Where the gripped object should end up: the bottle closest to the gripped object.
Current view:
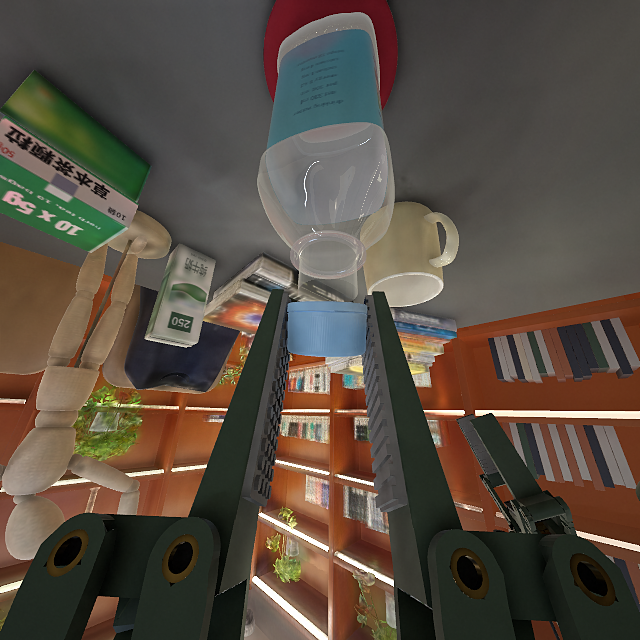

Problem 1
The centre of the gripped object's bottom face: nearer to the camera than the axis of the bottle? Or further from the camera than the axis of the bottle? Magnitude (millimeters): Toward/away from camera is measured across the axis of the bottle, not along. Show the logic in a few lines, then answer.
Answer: Leading end at (327, 305), bottle at (328, 259)
Gap along the axis ≈ 23.2 mm
Pushed straight on, it lands at (327, 256)
Its miss has a component of 3.0 px nearer to the camera
Scale that way ≈ 1.39 px/mm
Offset = 3.0 / 1.39 = 2.2 mm
Answer: Nearer, 2.2 mm
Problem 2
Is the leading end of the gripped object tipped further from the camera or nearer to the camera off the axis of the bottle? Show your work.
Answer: If it were straight, the gripped object would be seen about 65° from end-on
It's seen about 85° from end-on
Its rear end leans 85 - 65 = 20° further from the camera, so its leading end points nearer to the camera
Answer: Nearer
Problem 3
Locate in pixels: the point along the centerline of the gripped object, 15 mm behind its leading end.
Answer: (326, 342)
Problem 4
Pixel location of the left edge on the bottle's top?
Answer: (290, 259)
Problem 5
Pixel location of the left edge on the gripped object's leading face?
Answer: (288, 304)
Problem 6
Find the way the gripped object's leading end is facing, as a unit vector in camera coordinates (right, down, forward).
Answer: [0.02, -1.00, 0.02]
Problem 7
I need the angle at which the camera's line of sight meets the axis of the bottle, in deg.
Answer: 54 degrees
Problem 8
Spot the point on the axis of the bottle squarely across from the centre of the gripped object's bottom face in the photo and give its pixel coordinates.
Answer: (327, 307)
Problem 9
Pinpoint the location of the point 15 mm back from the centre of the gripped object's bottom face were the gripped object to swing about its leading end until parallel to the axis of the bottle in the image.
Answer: (326, 341)
